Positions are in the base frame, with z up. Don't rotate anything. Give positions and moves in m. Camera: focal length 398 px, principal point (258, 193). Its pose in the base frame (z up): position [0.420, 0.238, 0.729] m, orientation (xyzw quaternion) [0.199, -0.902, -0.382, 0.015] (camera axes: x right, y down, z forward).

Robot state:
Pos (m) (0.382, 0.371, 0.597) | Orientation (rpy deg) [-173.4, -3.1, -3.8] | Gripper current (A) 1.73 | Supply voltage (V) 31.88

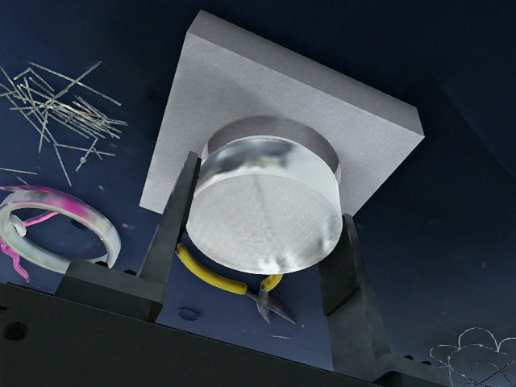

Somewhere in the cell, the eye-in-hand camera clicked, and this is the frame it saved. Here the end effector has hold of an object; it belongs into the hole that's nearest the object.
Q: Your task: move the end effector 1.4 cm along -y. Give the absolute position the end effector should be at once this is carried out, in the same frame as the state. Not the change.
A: (0.382, 0.357, 0.597)
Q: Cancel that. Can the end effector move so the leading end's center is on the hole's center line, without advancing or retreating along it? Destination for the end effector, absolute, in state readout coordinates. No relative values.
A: (0.381, 0.371, 0.597)
